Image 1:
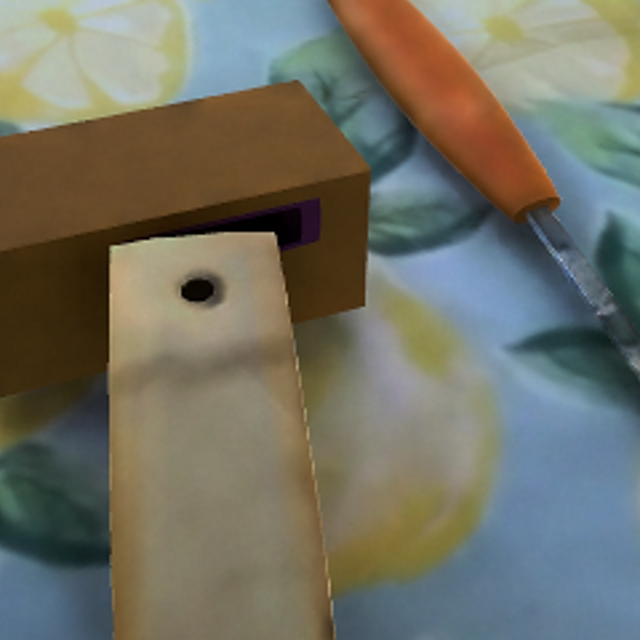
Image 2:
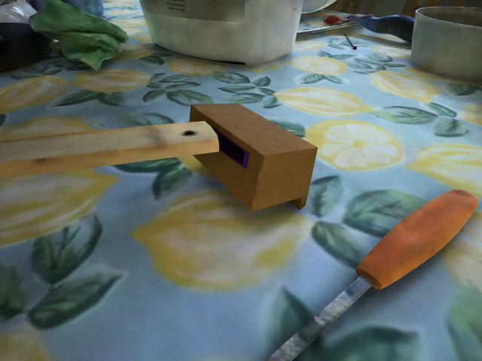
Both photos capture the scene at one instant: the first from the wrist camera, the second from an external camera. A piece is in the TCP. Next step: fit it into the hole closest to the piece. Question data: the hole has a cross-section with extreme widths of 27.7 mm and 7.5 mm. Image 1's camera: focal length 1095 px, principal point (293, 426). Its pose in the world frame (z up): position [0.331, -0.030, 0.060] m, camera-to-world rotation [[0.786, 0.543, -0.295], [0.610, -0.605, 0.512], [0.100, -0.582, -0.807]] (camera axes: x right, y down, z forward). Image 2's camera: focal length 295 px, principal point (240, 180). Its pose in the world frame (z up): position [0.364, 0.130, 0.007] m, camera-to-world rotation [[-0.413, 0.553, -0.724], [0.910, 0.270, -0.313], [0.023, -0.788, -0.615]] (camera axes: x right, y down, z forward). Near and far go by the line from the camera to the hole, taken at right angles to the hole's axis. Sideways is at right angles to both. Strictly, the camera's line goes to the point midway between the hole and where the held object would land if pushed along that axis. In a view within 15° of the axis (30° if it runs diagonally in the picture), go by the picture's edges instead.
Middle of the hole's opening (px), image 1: (224, 243)
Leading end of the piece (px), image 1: (190, 247)
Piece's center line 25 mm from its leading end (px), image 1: (201, 363)
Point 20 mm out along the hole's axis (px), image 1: (265, 313)
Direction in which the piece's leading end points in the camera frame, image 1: [-0.12, -0.78, 0.62]
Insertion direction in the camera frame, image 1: [-0.36, -0.65, 0.67]
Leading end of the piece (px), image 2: (214, 135)
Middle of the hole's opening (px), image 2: (227, 147)
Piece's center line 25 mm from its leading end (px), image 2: (163, 140)
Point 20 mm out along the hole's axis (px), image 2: (191, 151)
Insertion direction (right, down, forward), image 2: [0.81, -0.16, 0.56]
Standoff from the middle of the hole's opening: 0.0042 m
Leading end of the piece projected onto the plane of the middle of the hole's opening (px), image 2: (221, 134)
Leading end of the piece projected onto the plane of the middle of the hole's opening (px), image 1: (183, 233)

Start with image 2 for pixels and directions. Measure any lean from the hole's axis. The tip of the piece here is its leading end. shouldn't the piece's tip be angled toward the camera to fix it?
no

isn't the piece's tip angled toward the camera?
yes

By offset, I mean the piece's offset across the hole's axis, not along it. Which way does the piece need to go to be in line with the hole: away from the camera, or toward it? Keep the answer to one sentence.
It needs to go toward the camera.

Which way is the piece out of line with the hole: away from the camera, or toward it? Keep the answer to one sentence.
It is out of line away from the camera.

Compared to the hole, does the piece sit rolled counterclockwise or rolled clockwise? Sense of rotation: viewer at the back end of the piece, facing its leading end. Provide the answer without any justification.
Counterclockwise

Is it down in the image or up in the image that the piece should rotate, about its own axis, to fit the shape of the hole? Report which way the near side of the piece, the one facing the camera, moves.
Down

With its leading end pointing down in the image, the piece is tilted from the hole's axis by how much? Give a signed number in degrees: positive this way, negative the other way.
0

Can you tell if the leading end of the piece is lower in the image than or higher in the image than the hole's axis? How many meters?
0.0063 m higher

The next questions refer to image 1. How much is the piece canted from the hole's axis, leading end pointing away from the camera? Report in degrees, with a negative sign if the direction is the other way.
-2

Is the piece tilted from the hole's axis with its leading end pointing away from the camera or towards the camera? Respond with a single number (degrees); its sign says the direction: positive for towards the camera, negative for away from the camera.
2

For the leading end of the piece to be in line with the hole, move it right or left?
Right

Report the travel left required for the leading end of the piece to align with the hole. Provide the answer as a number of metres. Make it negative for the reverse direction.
-0.0050
